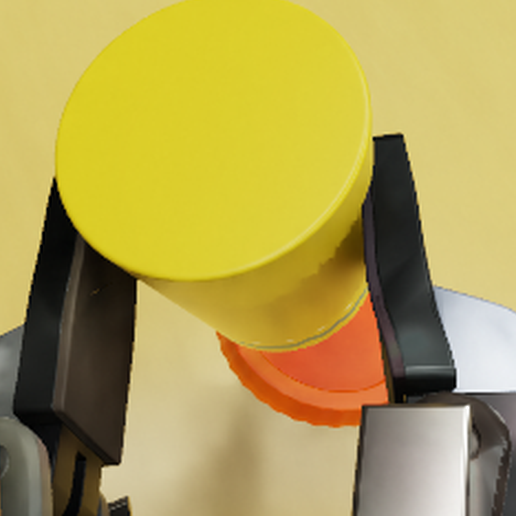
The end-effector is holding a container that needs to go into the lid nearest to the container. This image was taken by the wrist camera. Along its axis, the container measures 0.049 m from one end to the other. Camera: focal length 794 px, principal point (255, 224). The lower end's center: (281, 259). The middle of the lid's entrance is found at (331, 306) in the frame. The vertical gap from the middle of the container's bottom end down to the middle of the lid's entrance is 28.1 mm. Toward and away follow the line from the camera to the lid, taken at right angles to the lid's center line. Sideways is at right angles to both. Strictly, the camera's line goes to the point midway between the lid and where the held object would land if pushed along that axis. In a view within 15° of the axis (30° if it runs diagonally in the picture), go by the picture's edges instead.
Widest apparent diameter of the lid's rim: 180 px
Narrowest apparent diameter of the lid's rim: 150 px
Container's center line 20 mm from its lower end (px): (256, 215)
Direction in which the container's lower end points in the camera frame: [0.23, 0.39, 0.89]
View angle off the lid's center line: 33°
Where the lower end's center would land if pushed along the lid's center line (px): (257, 331)

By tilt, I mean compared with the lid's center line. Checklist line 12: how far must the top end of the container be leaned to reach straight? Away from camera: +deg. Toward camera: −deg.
19°

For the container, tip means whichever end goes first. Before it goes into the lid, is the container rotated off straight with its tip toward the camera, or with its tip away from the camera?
It's rotated with its tip away from the camera.

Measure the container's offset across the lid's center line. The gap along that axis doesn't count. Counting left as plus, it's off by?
13 mm

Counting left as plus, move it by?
-13 mm

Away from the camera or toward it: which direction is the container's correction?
Away from the camera.

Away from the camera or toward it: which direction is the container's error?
Toward the camera.
